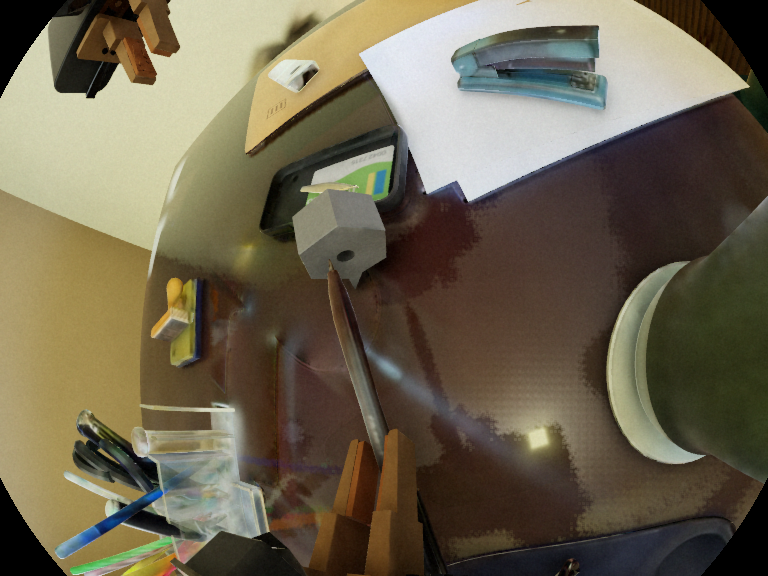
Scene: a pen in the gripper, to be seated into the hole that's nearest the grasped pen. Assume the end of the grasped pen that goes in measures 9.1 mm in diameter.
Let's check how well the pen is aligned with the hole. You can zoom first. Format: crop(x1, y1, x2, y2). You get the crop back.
crop(260, 230, 360, 330)
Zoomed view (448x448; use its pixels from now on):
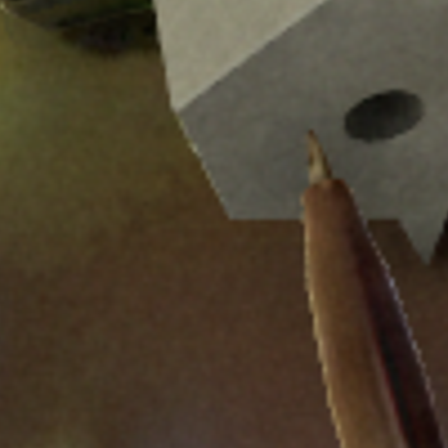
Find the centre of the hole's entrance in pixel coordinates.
(384, 116)
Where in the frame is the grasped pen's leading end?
(309, 132)
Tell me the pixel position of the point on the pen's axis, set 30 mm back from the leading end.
(370, 362)
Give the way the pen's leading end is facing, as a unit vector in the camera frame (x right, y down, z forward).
[-0.30, -0.86, 0.41]
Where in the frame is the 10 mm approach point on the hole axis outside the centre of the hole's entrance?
(404, 184)
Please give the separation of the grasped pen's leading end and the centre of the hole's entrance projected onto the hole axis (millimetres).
2 mm
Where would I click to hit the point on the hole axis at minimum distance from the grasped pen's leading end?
(388, 131)
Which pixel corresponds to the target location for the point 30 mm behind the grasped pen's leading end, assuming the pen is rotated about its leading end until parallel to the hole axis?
(369, 360)
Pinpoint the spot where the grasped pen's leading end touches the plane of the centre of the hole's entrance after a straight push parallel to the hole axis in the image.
(306, 116)
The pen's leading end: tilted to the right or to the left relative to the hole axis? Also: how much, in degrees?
0°
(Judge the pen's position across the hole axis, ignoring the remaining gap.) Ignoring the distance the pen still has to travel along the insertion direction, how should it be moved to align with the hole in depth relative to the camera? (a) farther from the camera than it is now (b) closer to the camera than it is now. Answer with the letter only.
a
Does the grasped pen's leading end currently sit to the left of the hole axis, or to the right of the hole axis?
Left
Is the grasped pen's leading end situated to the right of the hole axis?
No
